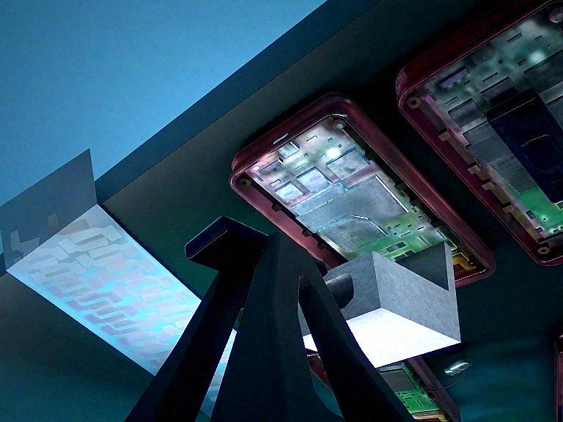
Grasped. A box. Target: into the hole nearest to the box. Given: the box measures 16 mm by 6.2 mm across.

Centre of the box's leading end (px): [309, 279]
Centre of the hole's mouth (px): [327, 297]
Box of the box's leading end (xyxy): [288, 259, 331, 299]
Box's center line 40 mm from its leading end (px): [219, 243]
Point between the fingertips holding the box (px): [265, 254]
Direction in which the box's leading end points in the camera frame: [0.63, 0.33, 0.70]
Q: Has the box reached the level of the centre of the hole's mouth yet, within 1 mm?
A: No
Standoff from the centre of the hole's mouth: 11.9 mm
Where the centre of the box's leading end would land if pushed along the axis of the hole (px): [332, 289]
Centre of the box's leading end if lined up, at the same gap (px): [304, 287]
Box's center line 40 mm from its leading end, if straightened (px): [212, 238]
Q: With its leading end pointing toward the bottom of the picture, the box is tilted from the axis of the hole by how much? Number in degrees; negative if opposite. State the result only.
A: -1
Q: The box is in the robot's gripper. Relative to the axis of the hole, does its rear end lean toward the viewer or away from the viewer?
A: Toward
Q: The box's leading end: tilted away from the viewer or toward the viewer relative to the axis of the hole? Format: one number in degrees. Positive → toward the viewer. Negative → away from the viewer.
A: -5
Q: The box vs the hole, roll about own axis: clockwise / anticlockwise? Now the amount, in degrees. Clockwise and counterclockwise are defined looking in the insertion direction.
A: Anticlockwise, 12°
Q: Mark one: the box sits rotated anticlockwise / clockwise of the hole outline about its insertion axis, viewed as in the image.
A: anticlockwise
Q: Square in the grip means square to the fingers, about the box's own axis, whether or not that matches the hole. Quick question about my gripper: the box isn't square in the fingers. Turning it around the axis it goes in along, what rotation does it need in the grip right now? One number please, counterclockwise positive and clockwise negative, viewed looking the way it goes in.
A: -6°
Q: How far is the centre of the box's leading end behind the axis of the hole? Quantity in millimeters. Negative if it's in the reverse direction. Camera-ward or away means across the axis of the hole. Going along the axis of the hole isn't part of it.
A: -0.9
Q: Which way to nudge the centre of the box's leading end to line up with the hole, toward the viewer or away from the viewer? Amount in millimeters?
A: Away, 0.9 mm
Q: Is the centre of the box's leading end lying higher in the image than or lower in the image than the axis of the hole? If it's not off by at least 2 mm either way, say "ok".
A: Higher
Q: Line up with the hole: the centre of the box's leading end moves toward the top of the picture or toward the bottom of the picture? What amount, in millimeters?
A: Down, 2.9 mm
